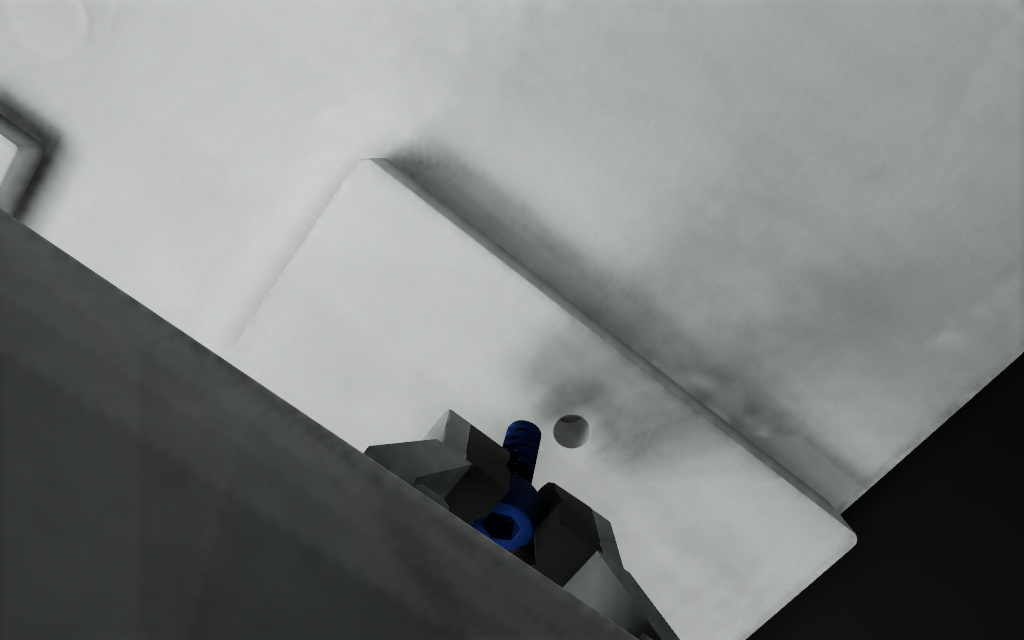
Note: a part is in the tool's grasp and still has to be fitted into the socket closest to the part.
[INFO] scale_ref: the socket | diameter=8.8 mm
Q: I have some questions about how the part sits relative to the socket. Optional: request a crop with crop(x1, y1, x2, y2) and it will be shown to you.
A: crop(400, 380, 600, 580)
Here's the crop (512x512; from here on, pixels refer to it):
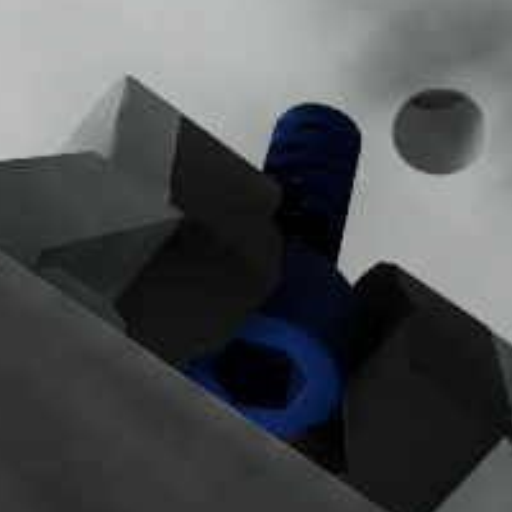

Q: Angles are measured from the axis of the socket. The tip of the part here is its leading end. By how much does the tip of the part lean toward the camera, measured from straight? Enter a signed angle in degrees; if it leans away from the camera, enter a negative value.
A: 11°

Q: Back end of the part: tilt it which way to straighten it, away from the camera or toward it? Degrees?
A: Toward the camera, 11°

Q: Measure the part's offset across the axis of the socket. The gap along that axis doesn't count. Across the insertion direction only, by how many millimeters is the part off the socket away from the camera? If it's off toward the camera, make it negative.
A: -4.2 mm

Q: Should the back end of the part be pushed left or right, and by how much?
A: Right, 8°

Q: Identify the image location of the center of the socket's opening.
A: (440, 132)

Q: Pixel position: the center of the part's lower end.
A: (318, 135)

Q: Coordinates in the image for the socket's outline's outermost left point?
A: (393, 134)

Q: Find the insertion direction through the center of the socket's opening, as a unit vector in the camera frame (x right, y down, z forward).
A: [0.04, -0.28, 0.96]

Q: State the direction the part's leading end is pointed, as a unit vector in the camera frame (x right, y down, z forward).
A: [0.17, -0.46, 0.87]

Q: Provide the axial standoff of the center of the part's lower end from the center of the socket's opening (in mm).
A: 7.9

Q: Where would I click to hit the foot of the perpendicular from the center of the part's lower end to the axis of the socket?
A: (445, 174)

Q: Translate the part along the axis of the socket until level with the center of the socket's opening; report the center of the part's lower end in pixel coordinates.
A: (320, 95)

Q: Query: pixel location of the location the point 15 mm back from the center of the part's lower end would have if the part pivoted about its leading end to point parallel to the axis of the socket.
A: (313, 224)
